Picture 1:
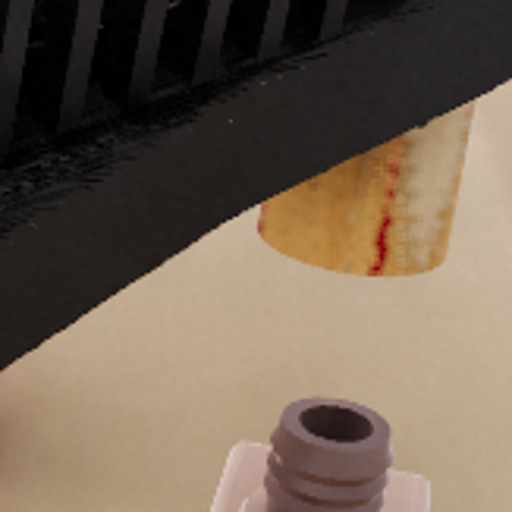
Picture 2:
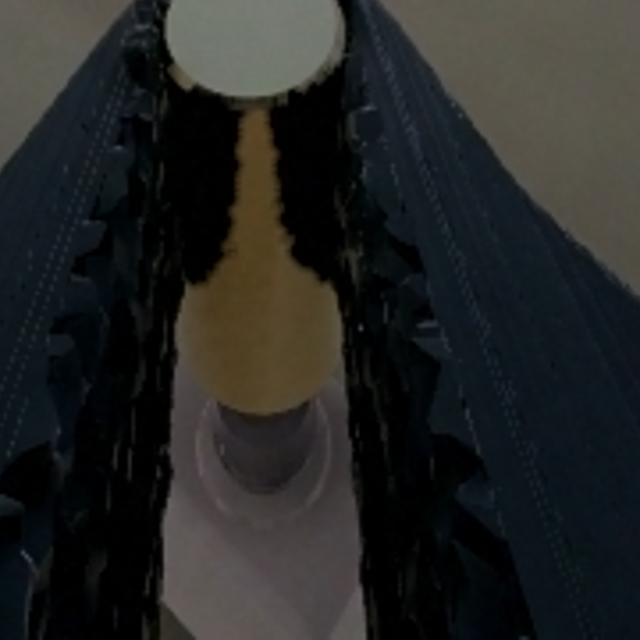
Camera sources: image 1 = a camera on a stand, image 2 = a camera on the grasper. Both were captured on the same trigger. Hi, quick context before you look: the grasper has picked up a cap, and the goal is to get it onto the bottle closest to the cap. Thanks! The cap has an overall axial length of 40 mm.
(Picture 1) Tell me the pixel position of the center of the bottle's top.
(336, 423)
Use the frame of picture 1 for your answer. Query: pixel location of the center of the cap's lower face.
(351, 238)
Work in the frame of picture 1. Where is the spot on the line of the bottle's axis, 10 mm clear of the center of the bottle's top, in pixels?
(355, 323)
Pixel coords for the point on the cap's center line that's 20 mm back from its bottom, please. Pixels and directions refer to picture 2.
(257, 182)
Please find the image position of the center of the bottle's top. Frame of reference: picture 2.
(263, 390)
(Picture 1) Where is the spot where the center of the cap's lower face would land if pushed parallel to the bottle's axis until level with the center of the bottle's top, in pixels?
(317, 426)
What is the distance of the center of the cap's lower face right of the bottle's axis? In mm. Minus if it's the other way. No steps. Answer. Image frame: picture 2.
0.0
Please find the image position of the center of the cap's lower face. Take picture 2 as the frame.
(262, 315)
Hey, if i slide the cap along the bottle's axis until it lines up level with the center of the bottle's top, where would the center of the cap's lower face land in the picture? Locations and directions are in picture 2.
(263, 413)
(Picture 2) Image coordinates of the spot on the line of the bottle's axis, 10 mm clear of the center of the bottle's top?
(262, 338)
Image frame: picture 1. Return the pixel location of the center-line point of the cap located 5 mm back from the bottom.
(361, 181)
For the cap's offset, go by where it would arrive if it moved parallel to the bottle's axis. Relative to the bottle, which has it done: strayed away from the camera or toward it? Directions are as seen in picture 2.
toward
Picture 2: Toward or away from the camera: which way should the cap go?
Away from the camera
